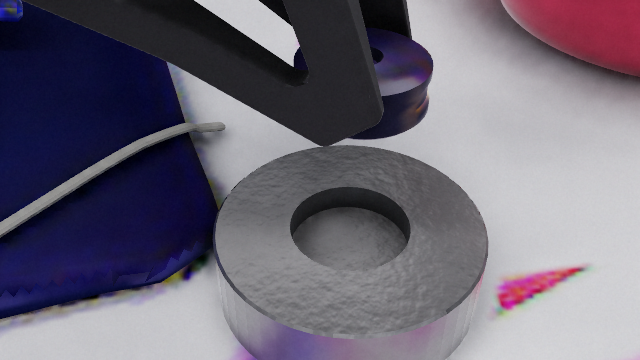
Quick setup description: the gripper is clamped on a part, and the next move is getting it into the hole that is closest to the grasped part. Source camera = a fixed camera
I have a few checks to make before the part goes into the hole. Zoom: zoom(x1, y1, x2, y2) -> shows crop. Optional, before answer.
zoom(200, 30, 500, 330)
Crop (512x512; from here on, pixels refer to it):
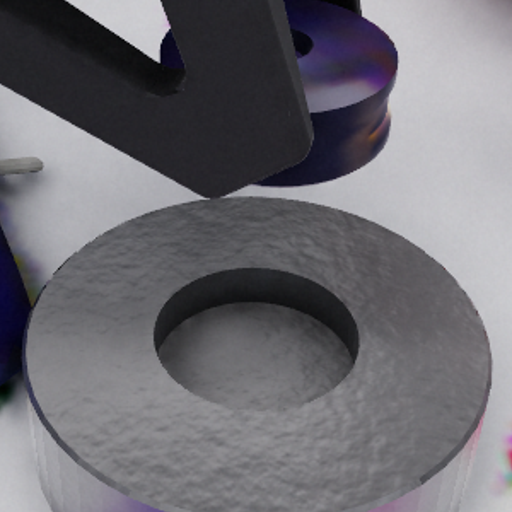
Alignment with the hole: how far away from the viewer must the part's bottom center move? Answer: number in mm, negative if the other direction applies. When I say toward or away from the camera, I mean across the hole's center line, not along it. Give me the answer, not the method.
-2.5
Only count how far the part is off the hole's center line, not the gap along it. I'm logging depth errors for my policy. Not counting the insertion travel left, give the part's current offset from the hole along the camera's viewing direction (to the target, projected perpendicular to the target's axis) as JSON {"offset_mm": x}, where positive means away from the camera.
{"offset_mm": 2.5}
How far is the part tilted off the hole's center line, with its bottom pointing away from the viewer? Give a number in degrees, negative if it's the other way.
-1
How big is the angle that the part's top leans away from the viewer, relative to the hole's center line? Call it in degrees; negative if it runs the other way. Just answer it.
1
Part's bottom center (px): [274, 126]
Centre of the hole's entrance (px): [256, 334]
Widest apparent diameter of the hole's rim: 206 px
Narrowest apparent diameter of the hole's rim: 142 px
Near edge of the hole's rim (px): [252, 410]
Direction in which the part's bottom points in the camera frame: [-0.01, 0.78, 0.62]
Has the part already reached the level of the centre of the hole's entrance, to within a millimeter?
No
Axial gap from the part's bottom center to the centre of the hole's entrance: 32.6 mm
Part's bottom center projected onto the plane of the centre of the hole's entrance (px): [264, 322]
